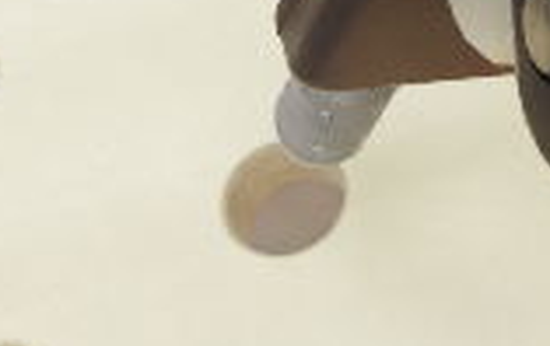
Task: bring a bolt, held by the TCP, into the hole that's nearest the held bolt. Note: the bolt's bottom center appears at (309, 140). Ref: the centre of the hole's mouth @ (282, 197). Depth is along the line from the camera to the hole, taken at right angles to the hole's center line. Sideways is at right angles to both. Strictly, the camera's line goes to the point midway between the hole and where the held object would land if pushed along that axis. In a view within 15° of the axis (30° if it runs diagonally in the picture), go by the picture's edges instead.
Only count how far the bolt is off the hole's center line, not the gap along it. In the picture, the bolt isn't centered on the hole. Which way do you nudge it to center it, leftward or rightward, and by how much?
Leftward, 5.2 mm
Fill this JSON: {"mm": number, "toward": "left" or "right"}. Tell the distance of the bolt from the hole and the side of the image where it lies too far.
{"mm": 5.2, "toward": "right"}
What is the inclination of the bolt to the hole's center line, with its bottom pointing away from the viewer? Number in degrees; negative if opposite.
18
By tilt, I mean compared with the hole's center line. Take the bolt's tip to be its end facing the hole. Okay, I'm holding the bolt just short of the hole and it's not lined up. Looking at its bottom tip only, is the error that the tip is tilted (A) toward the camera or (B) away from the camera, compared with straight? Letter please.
B
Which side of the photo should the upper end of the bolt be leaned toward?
The left.
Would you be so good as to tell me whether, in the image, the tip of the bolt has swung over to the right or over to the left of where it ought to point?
It has swung 22° over to the left.
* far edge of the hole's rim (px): (255, 152)
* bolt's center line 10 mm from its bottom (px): (333, 97)
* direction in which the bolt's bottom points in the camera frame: [-0.08, 0.48, 0.87]
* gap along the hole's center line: 9.0 mm
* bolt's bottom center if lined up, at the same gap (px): (256, 156)
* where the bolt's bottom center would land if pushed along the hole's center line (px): (334, 181)
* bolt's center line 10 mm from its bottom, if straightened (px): (280, 90)
